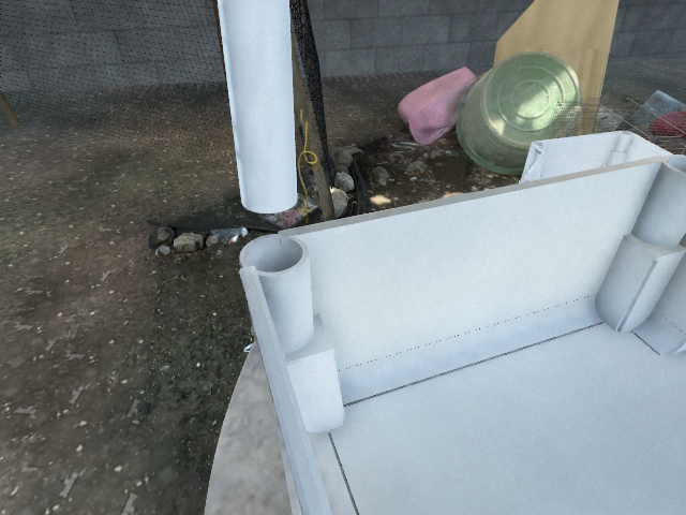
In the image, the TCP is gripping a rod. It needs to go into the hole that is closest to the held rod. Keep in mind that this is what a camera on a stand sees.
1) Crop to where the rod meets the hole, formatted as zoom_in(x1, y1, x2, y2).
zoom_in(100, 0, 480, 380)
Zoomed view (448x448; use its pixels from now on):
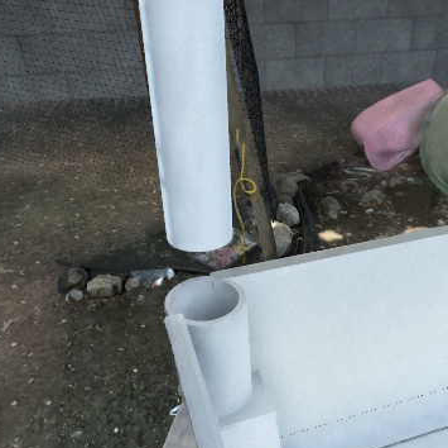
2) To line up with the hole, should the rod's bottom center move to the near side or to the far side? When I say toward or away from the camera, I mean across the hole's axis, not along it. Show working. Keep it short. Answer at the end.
Bottom at (200, 237), hole at (205, 298)
Gap along the axis ≈ 12.1 mm
Pushed straight in, it lands at (205, 281)
Its miss has a component of 16.9 px to the far side
Scale that way ≈ 2.59 px/mm
Offset = 16.9 / 2.59 = 6.5 mm
Answer: near side
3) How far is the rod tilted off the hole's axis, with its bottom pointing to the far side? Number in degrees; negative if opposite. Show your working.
Bottom at (200, 237)
30 mm back along its center line: (188, 92)
If it were straight, that would be at (182, 95)
The difference has a component of 3.9 px to the far side
At about 1.6 px/mm, that's 3.9 / 1.6 = 2.4 mm
Its rear end leans asin(2.4 / 30) = 5° that way, so its bottom points to the near side
Answer: -5
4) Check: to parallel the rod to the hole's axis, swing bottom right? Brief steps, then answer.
Bottom at (200, 237)
30 mm back along its center line: (188, 92)
If it were straight, that would be at (182, 95)
The difference has a component of 6.3 px right
At about 5.45 px/mm, that's 6.3 / 5.45 = 1.2 mm
Its rear end leans asin(1.2 / 30) = 2° that way, so its bottom points left
Answer: yes
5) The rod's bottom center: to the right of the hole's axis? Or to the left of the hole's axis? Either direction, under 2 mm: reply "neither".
neither
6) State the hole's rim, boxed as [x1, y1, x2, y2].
[171, 279, 238, 320]
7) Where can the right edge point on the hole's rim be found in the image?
(238, 294)
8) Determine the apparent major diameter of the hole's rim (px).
67 px
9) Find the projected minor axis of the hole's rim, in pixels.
40 px
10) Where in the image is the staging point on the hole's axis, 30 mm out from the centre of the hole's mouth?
(189, 173)
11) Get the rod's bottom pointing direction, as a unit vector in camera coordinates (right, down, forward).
[-0.02, 0.83, 0.55]
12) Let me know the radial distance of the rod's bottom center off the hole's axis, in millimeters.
6.5 mm
